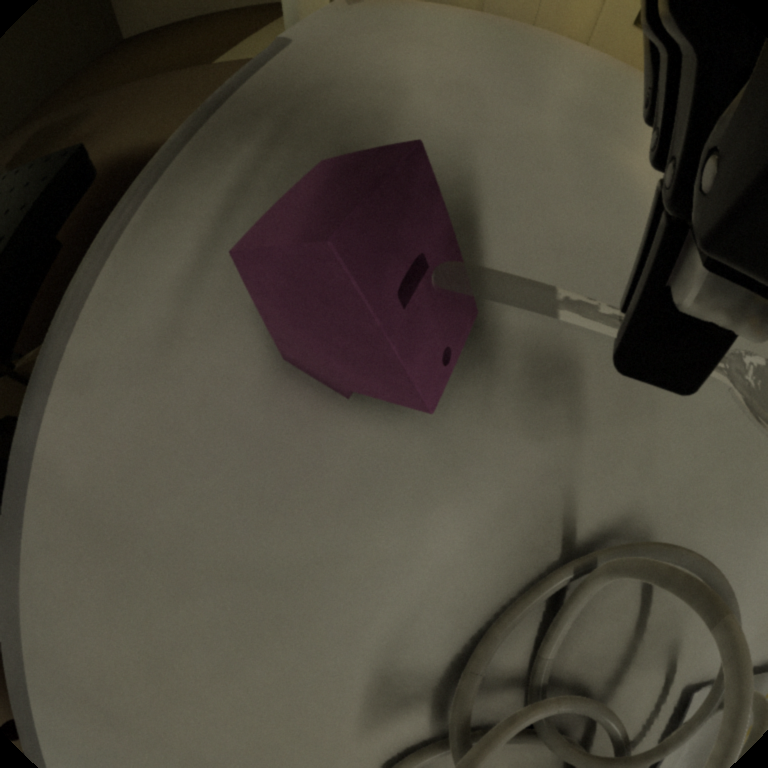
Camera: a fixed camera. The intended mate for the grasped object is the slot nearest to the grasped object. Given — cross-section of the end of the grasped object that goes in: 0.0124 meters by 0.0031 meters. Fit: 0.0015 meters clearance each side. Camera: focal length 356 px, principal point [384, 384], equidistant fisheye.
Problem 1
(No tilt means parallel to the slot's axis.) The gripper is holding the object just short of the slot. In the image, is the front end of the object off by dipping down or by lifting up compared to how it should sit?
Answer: up
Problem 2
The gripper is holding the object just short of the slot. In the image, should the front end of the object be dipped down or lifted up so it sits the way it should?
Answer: down
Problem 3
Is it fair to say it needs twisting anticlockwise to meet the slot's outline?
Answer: Yes
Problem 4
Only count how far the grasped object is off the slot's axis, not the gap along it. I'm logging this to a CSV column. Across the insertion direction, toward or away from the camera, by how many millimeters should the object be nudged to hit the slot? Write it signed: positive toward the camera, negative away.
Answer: 6
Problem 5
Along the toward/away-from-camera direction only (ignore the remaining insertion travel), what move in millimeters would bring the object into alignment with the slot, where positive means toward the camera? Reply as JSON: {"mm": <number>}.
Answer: {"mm": 6}
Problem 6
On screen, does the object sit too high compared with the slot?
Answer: Yes
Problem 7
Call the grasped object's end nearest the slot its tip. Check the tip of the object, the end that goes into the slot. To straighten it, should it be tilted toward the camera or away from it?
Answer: Away from it
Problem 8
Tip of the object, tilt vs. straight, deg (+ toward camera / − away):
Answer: 8°
